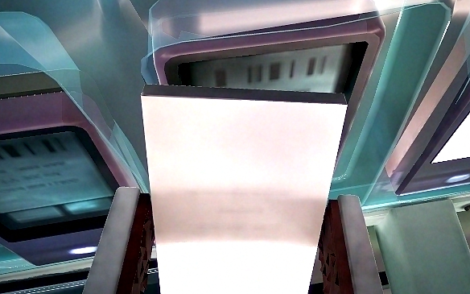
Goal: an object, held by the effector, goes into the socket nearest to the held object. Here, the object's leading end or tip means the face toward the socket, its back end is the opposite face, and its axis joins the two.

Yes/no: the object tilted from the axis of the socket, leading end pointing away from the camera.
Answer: yes

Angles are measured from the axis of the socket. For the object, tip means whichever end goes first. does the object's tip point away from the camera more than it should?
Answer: yes

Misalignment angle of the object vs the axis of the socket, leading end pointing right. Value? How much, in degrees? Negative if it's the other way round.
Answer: 6

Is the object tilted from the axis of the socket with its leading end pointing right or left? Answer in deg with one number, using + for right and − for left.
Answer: 6

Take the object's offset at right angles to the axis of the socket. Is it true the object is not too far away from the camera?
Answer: Yes

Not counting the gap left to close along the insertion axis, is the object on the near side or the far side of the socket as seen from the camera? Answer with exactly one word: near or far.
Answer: near

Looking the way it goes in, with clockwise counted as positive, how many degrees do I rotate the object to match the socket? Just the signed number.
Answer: -5

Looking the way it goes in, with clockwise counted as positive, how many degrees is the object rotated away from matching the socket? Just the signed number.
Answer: +5

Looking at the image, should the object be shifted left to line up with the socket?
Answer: No

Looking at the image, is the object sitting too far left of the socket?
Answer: Yes

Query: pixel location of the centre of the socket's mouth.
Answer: (269, 129)

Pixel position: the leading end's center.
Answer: (239, 202)

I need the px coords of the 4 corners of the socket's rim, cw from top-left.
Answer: (174, 62), (371, 39), (326, 169), (202, 189)

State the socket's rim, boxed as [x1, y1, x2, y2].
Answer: [174, 39, 371, 189]

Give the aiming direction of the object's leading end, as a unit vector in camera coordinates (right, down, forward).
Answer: [-0.05, -0.59, 0.80]

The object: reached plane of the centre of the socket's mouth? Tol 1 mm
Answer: no

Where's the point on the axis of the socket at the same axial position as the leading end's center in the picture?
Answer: (284, 200)

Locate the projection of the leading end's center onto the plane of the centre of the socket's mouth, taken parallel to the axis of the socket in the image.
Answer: (227, 129)
